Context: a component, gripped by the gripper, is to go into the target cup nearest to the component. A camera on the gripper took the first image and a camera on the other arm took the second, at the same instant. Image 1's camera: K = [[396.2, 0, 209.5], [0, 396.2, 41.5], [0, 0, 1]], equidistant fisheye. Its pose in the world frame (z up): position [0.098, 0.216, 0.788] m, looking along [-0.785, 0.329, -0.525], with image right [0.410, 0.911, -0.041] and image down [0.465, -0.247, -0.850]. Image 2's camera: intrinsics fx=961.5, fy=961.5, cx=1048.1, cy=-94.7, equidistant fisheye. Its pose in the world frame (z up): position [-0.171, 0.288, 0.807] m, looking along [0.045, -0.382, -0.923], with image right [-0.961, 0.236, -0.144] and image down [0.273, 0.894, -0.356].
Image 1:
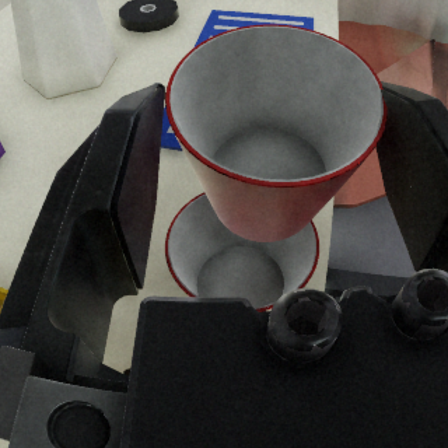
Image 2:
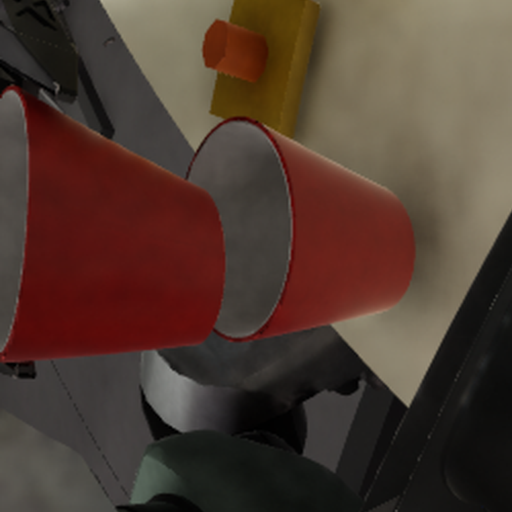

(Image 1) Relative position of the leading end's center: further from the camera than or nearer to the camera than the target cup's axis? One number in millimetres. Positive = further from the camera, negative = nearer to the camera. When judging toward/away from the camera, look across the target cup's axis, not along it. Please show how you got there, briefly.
Image 1: leading end at x=265, y=194, target cup at x=242, y=242
Image 2: leading end at x=192, y=265, target cup at x=231, y=228
Let g be the gap along the axis, d the offset away from image 1's camera, and s the offset to the right in image 1
s ≈ 6.4 mm
In image 1 it looks 16.3 mm out along the axis: 0.49 g + 0.87 d - 0.04 s = 16.3
In image 2 it looks 9.0 mm out along the axis: 0.83 g - 0.52 d + 0.21 s = 9.0
Solving: g = 15.6 mm, d = 10.2 mm
Final answer: 10.2
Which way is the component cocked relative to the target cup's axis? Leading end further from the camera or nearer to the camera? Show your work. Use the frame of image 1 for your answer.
Leading end at x=265, y=194
50 mm back along its center line: x=278, y=89
If it were straight, that would be at x=275, y=74
The difference has a component of 13.6 px nearer to the camera
At about 2.49 px/mm, that's 13.6 / 2.49 = 5.5 mm
Its tail end leans asin(5.5 / 50) = 6° that way, so its leading end points further from the camera
Final answer: Further
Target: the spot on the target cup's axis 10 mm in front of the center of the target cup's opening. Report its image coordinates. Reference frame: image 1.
x=243, y=228
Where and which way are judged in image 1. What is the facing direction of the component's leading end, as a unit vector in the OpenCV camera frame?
[0.04, 0.79, 0.62]
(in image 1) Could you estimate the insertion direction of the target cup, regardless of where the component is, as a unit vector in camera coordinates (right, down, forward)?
[0.04, 0.85, 0.53]
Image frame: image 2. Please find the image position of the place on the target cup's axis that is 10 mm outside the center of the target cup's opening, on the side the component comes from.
x=199, y=222
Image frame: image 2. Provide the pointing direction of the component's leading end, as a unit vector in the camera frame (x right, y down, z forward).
[0.25, 0.37, 0.90]
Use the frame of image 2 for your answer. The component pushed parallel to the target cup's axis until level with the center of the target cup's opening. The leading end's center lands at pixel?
x=245, y=272
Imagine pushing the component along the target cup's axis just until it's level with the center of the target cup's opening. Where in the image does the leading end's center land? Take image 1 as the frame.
x=262, y=219
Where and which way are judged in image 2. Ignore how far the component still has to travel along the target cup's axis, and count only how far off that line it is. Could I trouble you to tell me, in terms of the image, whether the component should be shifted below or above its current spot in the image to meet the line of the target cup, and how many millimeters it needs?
Above, 9.8 mm
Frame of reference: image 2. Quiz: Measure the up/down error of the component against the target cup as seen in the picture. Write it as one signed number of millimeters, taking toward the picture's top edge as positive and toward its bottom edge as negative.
-9.8 mm
